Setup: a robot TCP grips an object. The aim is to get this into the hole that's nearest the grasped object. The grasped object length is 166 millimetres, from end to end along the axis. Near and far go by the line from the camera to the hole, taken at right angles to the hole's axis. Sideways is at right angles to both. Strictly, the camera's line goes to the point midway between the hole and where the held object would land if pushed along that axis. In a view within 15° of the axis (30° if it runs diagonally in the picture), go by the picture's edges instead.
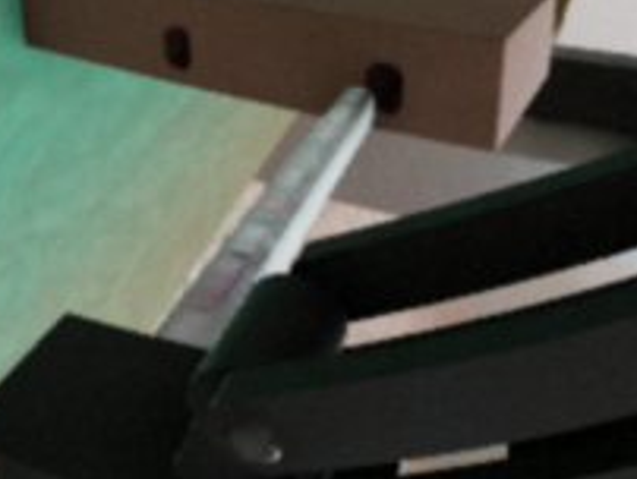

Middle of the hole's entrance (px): [383, 88]
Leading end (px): [359, 106]
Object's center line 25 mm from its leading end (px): [328, 150]
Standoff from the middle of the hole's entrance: 3.8 mm
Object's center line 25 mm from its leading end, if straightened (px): [301, 150]
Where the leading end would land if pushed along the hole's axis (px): [366, 100]

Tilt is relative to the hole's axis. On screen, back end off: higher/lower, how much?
Lower, 7°

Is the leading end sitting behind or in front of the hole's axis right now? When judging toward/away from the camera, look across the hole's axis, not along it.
Behind

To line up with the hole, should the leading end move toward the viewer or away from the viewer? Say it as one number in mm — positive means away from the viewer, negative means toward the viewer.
-5.5

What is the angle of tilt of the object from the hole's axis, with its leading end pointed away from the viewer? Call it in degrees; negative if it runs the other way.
+11

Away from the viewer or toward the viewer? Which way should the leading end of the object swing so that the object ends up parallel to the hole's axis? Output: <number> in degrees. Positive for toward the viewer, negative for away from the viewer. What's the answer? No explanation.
+11
